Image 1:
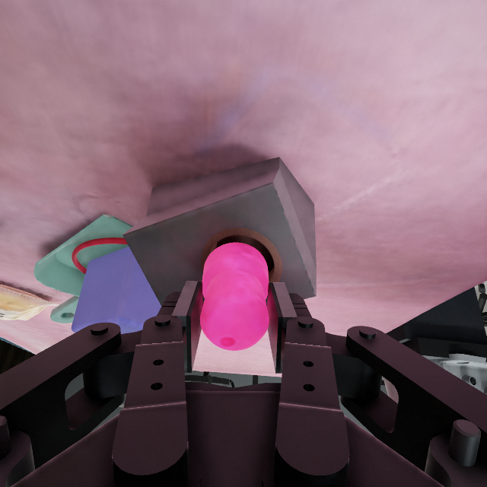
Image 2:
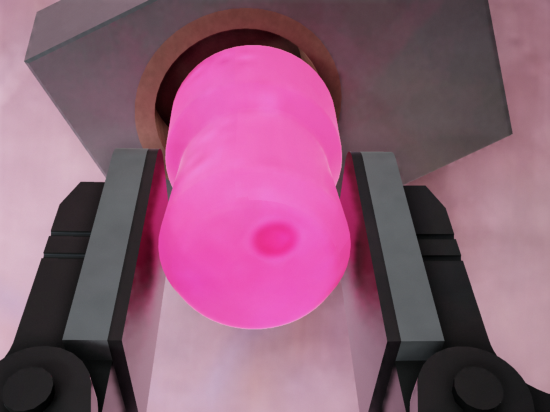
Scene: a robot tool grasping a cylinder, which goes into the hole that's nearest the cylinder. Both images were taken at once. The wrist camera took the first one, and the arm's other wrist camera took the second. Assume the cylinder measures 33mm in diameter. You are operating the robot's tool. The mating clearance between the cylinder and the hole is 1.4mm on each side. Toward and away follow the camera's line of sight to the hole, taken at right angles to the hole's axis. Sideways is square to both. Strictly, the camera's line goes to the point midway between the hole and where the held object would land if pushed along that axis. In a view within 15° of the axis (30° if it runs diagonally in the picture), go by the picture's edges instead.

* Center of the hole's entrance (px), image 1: [240, 266]

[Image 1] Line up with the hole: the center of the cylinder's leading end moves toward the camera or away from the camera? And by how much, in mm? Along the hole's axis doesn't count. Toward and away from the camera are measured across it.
Toward, 0.8 mm

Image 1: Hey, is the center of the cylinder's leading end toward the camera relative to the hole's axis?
No
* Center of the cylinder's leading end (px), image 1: [235, 269]
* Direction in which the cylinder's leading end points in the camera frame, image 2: [-0.03, -0.56, 0.83]
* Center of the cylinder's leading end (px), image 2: [253, 119]
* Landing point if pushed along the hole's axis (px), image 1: [237, 266]
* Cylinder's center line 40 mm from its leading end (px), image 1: [234, 315]

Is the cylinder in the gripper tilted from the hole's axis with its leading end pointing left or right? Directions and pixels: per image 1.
Left

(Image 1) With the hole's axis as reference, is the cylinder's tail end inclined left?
No
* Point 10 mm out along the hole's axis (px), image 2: [250, 134]
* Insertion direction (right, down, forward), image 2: [-0.22, -0.55, 0.81]
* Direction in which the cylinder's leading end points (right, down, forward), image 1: [-0.01, -0.42, 0.91]
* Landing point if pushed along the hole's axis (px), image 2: [249, 111]
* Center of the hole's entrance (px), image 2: [241, 112]
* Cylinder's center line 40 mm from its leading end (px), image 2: [254, 236]
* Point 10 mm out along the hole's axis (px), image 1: [236, 275]
